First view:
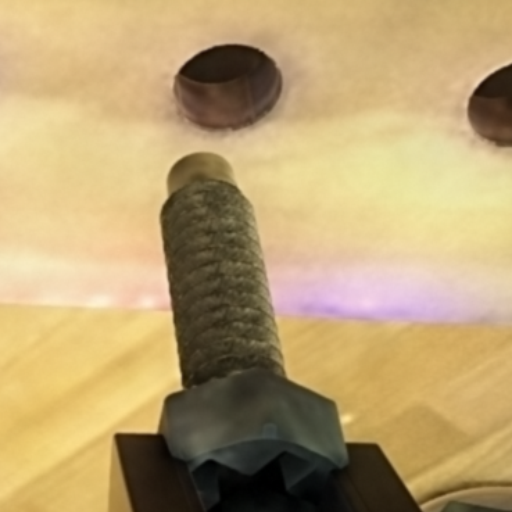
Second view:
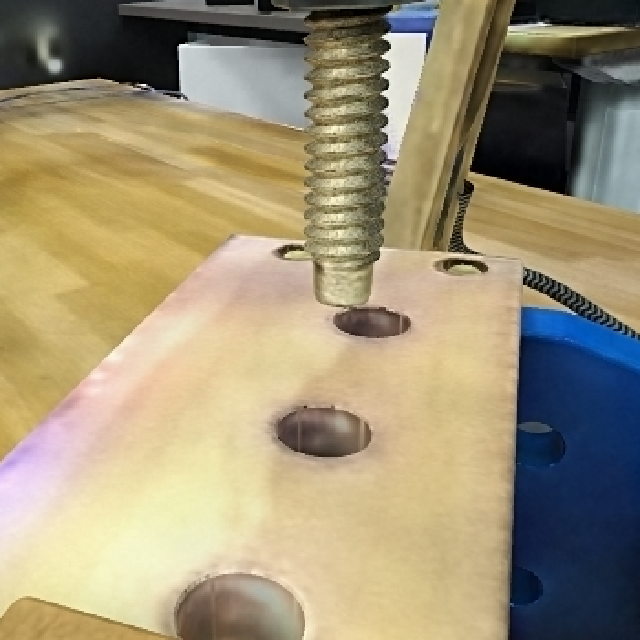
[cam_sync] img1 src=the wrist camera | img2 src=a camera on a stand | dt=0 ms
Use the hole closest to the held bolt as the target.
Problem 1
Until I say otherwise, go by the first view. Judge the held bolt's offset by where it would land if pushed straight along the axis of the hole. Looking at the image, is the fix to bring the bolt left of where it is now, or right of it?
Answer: The fix is to bring it right.
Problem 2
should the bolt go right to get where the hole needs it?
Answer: yes
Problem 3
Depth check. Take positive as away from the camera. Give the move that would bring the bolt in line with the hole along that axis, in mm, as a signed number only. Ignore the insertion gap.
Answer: +3
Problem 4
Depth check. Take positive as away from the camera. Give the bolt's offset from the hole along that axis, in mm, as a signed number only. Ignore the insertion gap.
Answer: -3
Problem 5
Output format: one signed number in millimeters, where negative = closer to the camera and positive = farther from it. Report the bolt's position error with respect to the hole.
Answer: -3
